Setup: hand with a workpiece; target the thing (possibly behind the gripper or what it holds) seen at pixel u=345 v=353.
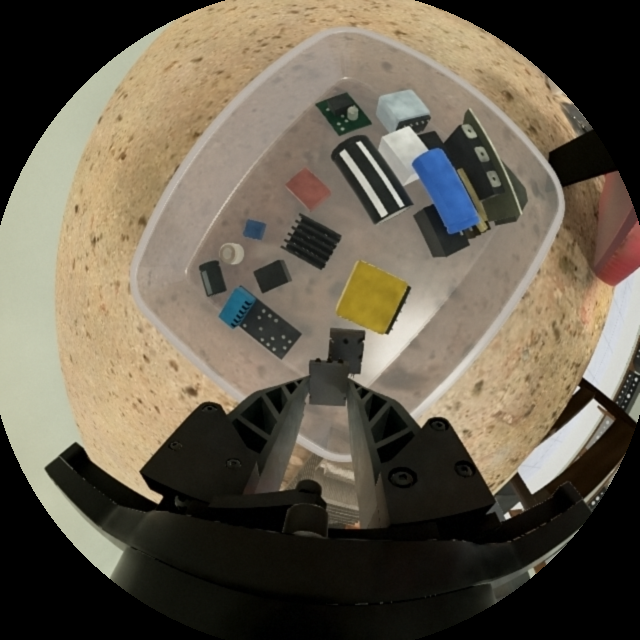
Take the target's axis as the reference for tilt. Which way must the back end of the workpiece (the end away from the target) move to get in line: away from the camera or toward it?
Toward it

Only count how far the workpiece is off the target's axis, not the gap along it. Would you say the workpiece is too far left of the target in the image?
Yes

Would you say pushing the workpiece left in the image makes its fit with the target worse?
Yes

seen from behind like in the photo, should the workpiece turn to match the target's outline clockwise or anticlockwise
clockwise

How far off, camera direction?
11.4 mm too far from the camera.

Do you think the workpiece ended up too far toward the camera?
No
